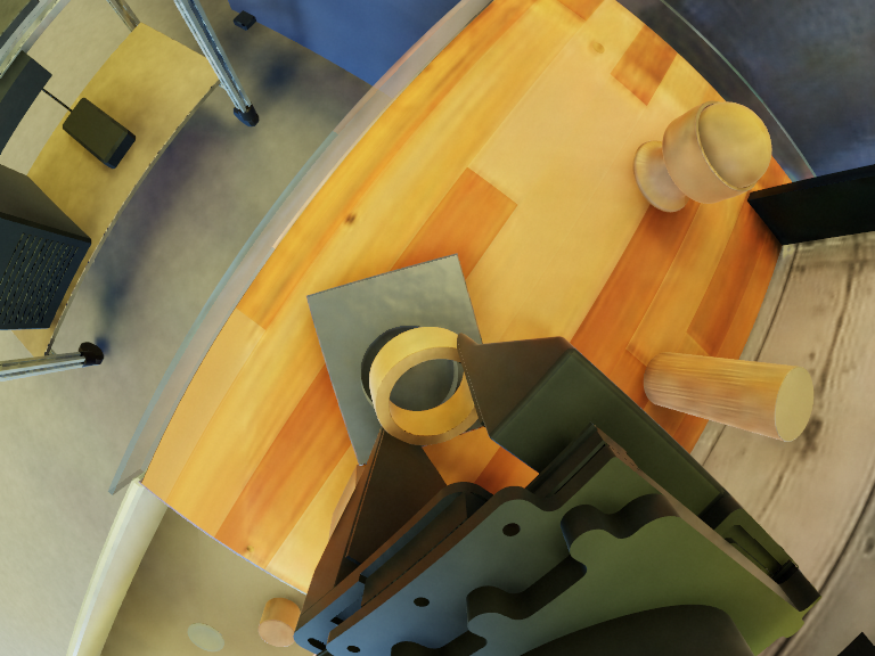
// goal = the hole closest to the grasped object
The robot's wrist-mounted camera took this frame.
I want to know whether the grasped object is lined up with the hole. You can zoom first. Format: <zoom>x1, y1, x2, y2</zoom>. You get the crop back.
<zoom>330, 220, 560, 450</zoom>
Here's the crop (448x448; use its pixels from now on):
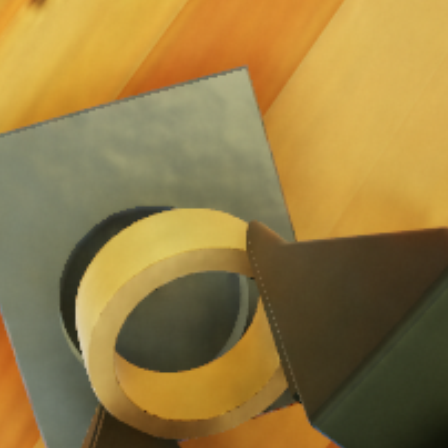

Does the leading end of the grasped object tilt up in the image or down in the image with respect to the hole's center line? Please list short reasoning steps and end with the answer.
Leading end at (181, 305)
10 mm back along its center line: (194, 334)
If it were straight, that would be at (187, 312)
The difference has a component of 22.3 px down in the image
At about 5.64 px/mm, that's 22.3 / 5.64 = 4.0 mm
Its back end leans asin(4.0 / 10) = 24° that way, so its leading end points up in the image
So: Up

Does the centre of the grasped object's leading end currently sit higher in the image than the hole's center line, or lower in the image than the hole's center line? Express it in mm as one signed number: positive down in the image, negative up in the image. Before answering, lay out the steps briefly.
Leading end at (181, 305), hole at (154, 301)
Gap along the axis ≈ 22.2 mm
Pushed straight in, it lands at (168, 291)
Its miss has a component of 9.5 px up in the image
Scale that way ≈ 4.69 px/mm
Offset = 9.5 / 4.69 = 2.0 mm
So: -2.0

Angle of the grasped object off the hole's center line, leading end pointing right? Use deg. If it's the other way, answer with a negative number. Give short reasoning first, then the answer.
Leading end at (181, 305)
10 mm back along its center line: (194, 334)
If it were straight, that would be at (187, 312)
The difference has a component of 7.4 px right
At about 5.67 px/mm, that's 7.4 / 5.67 = 1.3 mm
Its back end leans asin(1.3 / 10) = 7° that way, so its leading end points left
So: -7

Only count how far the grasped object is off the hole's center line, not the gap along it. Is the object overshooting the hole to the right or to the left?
right

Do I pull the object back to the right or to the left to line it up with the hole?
left
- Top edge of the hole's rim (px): (153, 205)
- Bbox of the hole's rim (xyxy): [58, 205, 248, 394]
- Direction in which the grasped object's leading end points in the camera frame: [-0.27, -0.41, 0.87]
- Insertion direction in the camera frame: [-0.15, -0.02, 0.99]
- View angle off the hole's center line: 9°
